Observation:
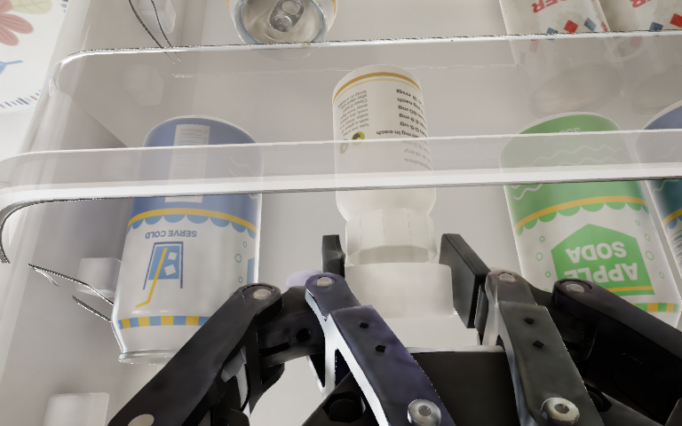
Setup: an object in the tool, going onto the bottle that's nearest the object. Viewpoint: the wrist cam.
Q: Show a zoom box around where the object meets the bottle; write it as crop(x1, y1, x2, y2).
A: crop(330, 160, 500, 330)
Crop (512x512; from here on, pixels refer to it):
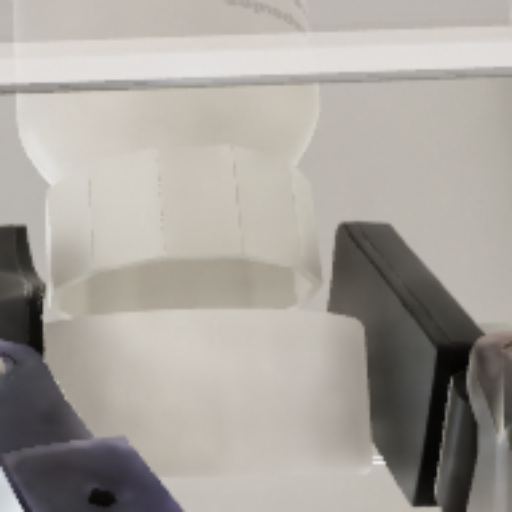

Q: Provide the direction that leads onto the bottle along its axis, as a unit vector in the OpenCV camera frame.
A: [-0.03, -0.92, 0.39]

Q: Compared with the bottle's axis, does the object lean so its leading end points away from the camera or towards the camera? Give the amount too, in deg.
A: towards, 8°

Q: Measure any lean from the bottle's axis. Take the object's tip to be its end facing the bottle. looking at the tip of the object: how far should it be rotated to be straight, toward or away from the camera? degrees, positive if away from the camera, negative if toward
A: +8°

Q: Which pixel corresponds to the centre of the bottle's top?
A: (183, 298)

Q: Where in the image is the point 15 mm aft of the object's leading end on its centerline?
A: (194, 448)

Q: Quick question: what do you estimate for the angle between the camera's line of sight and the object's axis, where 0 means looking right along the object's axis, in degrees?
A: 84°

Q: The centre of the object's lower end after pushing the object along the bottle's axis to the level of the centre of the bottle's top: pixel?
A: (184, 279)

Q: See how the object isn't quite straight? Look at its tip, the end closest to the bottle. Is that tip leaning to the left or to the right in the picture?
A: Right

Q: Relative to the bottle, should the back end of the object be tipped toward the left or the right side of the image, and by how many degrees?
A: Toward the right side, 2 degrees

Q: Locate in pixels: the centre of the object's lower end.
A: (188, 330)

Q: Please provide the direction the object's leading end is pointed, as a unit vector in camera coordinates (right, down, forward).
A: [-0.02, -0.97, 0.25]

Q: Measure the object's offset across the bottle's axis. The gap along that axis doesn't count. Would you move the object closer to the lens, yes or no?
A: No

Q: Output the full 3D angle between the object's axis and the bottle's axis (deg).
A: 8°
